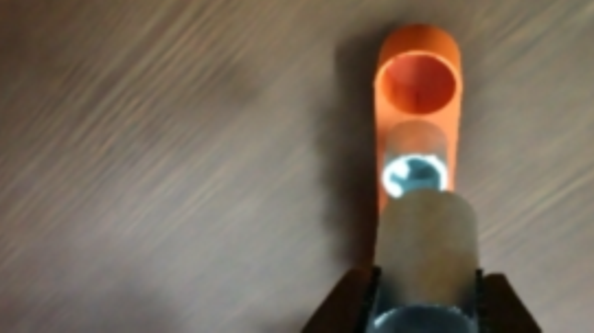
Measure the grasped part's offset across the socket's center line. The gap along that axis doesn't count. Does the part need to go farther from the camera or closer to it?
Farther from the camera, by 2.4 mm.
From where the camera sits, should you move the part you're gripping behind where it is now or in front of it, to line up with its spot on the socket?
Behind
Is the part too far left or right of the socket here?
right
